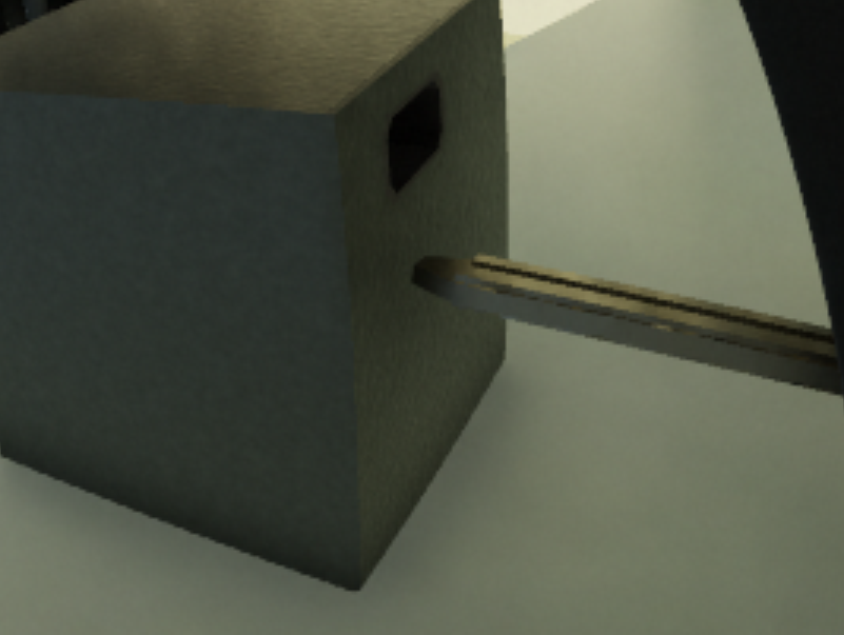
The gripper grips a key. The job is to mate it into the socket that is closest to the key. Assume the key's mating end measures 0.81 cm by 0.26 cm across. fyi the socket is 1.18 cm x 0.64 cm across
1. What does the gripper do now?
Turn the key 14 degrees counterclockwise, as seen from its tail end. Shift the key 10.8 mm up in the image. Then guide it straight in.
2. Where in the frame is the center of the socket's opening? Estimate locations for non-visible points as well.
(416, 134)
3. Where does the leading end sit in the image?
(418, 269)
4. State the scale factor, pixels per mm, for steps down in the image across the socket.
12.3
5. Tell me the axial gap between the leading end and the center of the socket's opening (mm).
1.8
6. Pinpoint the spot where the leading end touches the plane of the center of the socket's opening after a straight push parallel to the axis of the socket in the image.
(398, 266)
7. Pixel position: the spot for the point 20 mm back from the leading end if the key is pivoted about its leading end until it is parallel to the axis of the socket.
(659, 313)
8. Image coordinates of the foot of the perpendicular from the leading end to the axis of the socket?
(436, 136)
